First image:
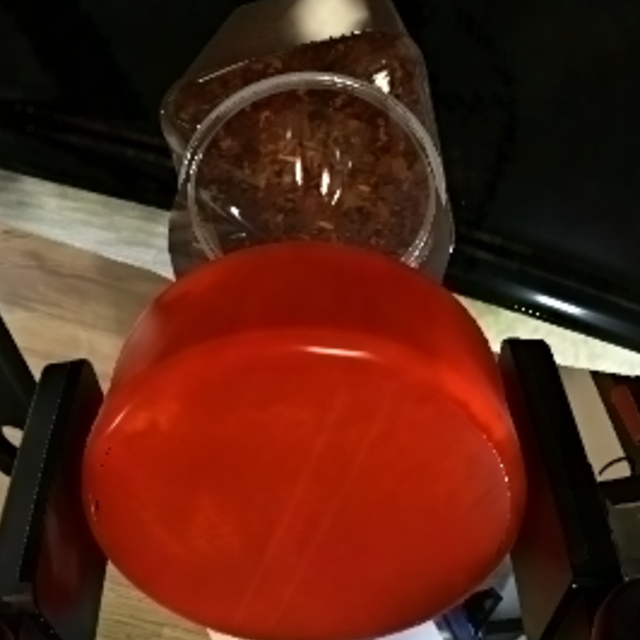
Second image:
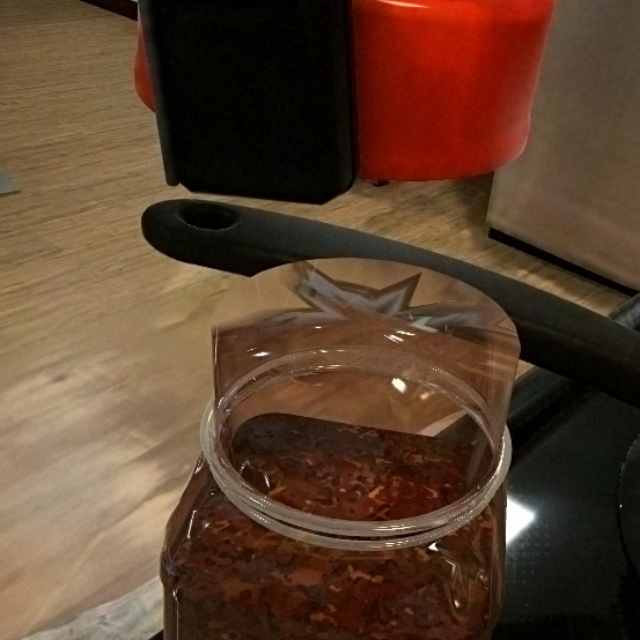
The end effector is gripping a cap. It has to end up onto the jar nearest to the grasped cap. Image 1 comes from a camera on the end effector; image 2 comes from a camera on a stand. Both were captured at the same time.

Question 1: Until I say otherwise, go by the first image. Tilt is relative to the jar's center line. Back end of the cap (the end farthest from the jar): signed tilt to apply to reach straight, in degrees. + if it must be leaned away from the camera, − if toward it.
2°

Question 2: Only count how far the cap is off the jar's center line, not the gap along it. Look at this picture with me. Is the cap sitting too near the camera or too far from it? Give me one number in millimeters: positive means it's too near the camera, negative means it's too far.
-8.3 mm

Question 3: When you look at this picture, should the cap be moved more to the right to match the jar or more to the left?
left
